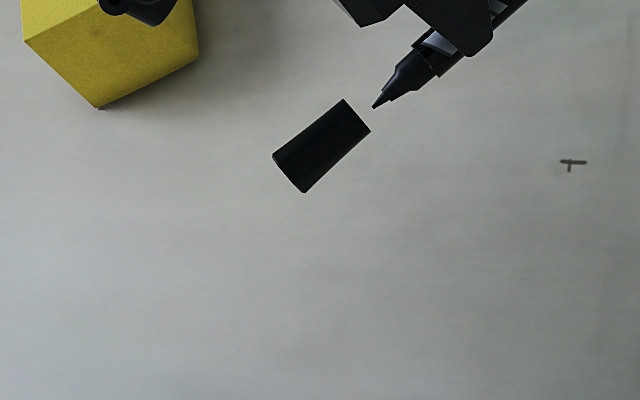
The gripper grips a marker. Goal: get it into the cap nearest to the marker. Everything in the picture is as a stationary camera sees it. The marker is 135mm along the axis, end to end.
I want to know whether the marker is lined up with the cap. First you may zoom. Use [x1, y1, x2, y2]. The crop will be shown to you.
[340, 30, 490, 180]
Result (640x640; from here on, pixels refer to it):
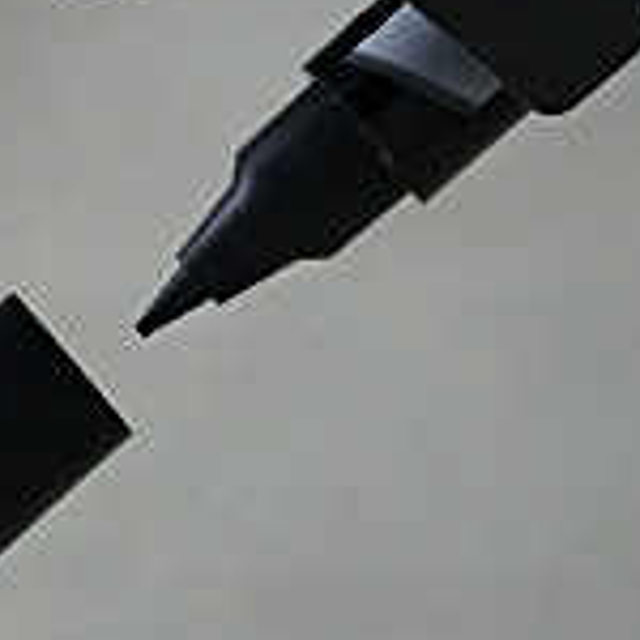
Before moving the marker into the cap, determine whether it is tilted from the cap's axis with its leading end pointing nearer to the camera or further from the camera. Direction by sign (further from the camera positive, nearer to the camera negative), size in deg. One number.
1
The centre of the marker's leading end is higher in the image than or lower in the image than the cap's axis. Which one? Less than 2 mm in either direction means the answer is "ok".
ok
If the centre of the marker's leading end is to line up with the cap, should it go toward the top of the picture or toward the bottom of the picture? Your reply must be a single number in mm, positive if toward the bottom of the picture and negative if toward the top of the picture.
-1.5
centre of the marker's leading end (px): (138, 332)
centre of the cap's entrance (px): (73, 362)
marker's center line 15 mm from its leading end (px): (283, 205)
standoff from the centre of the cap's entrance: 5.4 mm
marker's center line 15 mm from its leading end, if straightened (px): (285, 207)
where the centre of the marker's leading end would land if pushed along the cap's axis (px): (86, 377)
